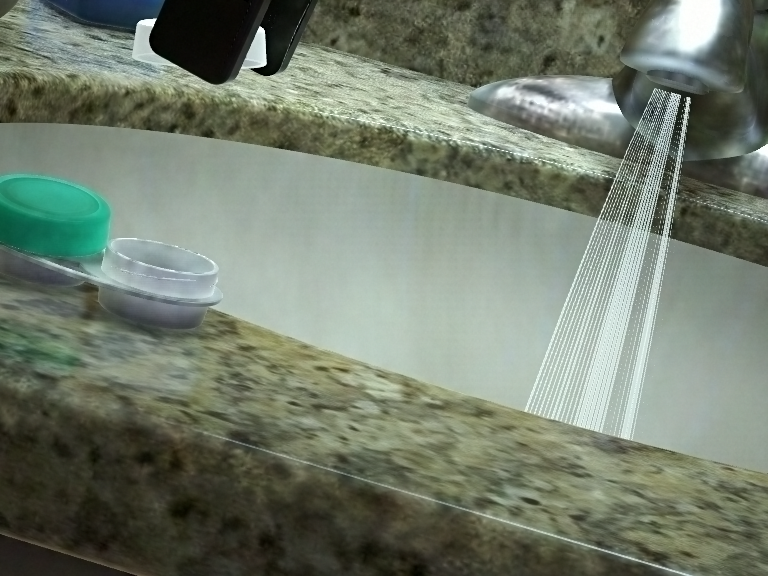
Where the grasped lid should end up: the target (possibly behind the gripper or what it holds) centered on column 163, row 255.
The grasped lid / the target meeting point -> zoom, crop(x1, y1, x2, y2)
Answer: crop(0, 0, 380, 380)
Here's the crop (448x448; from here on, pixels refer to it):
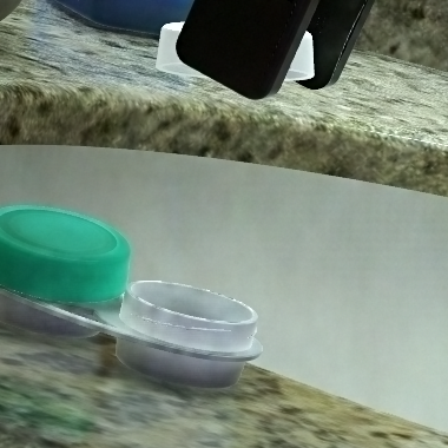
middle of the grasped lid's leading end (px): (234, 72)
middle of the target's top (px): (192, 301)
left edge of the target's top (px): (125, 285)
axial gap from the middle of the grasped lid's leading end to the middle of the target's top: 43.9 mm
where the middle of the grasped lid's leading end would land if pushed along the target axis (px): (186, 280)

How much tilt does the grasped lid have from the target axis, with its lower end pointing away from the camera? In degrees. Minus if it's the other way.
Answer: -4

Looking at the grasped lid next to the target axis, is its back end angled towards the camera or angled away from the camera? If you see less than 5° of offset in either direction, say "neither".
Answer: neither

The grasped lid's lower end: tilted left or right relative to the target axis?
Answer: right

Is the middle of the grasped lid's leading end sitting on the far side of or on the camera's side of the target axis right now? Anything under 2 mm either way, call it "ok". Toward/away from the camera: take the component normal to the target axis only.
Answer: far side

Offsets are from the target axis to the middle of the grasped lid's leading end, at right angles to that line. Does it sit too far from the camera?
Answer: Yes.
